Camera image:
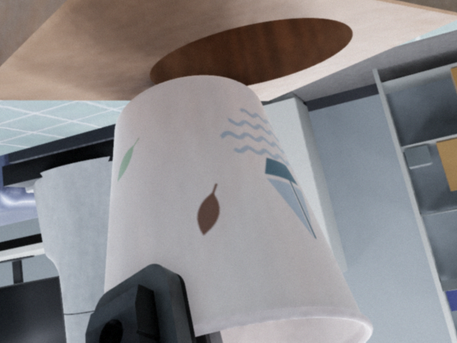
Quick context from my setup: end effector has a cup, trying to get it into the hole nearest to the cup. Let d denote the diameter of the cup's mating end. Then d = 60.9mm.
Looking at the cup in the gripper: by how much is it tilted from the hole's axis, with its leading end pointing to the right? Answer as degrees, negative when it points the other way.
-2
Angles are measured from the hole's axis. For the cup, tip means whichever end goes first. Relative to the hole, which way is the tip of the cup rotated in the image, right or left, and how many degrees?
Left, 2 degrees
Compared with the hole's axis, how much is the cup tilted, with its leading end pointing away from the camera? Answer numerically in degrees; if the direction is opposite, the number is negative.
+22
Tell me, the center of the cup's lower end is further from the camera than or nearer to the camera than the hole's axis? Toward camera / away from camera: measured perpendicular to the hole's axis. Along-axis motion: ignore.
Further
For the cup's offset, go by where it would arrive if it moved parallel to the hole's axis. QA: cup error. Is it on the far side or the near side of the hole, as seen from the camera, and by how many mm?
Far side, 17.6 mm
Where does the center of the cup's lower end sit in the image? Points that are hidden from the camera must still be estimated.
[188, 119]
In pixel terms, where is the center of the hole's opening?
[250, 59]
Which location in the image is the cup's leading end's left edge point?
[117, 135]
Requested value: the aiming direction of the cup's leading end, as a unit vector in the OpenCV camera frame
[-0.17, -0.75, 0.65]
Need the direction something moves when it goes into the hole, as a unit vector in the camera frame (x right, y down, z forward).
[-0.18, -0.93, 0.31]
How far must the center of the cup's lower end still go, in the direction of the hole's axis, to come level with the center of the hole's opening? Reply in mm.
11.5 mm
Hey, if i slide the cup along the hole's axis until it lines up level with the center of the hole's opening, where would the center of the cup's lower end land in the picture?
[183, 87]
